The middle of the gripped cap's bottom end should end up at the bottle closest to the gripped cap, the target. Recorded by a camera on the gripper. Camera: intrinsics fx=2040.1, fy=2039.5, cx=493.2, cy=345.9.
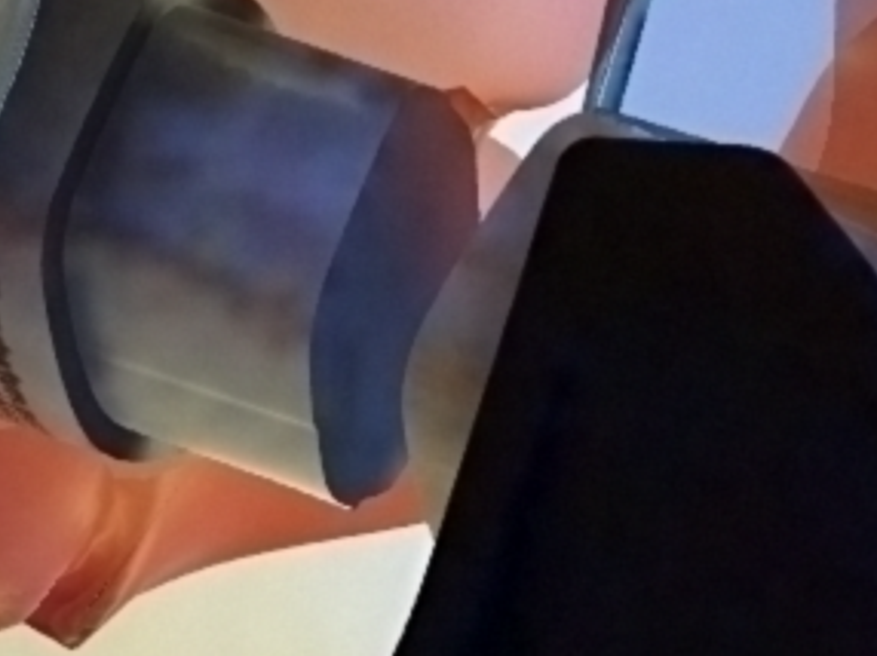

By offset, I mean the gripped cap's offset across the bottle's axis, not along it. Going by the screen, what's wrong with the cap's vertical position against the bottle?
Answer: It's low

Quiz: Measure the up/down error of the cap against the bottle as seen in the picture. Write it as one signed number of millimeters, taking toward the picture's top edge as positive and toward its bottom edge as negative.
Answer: -1 mm

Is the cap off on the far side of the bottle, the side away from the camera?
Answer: Yes

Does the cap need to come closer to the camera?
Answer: Yes.

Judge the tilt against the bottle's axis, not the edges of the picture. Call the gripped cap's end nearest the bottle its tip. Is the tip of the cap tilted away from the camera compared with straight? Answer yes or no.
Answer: yes

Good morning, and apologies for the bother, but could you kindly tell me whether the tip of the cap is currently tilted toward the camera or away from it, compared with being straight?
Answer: Away

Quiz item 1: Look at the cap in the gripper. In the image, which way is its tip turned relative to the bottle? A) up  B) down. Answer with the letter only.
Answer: A
